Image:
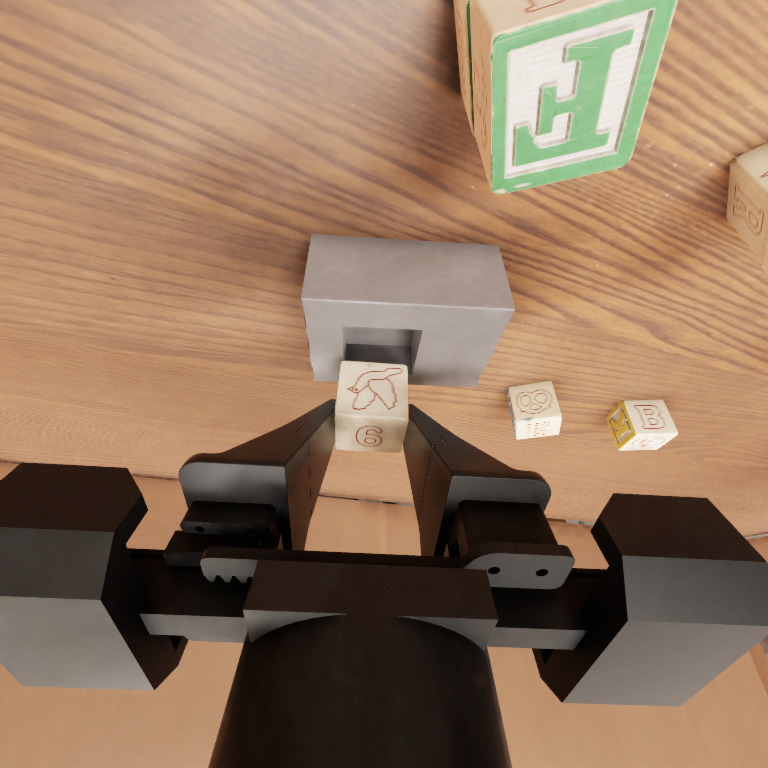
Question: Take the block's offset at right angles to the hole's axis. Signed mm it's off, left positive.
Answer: 4 mm
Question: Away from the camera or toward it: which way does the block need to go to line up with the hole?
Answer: toward
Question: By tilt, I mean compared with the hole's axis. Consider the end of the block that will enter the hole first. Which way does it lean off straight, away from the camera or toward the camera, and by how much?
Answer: Away from the camera, 4.9°
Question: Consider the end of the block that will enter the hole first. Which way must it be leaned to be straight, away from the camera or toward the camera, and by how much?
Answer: Toward the camera, 4.9°
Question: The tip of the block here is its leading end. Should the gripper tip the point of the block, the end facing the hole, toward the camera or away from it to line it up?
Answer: Toward the camera
